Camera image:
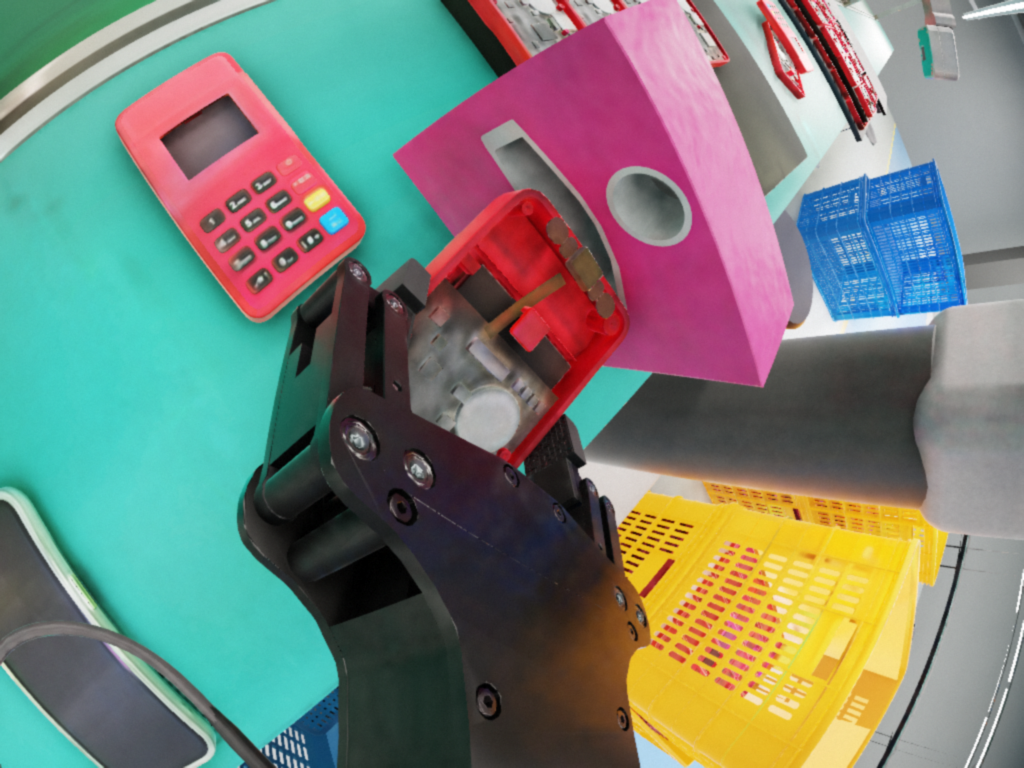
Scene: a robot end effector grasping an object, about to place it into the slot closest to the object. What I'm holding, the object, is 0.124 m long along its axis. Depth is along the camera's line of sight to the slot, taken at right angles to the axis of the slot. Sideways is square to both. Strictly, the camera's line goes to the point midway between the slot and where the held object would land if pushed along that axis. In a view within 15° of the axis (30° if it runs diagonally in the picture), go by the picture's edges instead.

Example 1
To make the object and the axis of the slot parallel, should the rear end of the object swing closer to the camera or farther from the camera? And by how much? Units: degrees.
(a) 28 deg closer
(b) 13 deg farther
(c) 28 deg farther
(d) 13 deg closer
d
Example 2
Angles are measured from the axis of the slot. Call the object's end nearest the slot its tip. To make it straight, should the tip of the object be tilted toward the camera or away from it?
The tip should be tilted 13° away from the camera.
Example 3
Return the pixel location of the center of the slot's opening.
[566, 222]
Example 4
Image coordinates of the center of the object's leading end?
[582, 256]
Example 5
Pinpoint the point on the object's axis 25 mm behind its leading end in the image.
[532, 313]
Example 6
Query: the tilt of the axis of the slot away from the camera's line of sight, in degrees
50
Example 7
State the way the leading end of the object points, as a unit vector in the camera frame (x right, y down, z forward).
[0.64, -0.76, 0.12]
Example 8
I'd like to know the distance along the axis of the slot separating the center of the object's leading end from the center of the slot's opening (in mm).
6
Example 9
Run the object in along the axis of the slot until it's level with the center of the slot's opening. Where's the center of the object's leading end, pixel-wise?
[592, 245]
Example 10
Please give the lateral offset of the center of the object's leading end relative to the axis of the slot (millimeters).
11
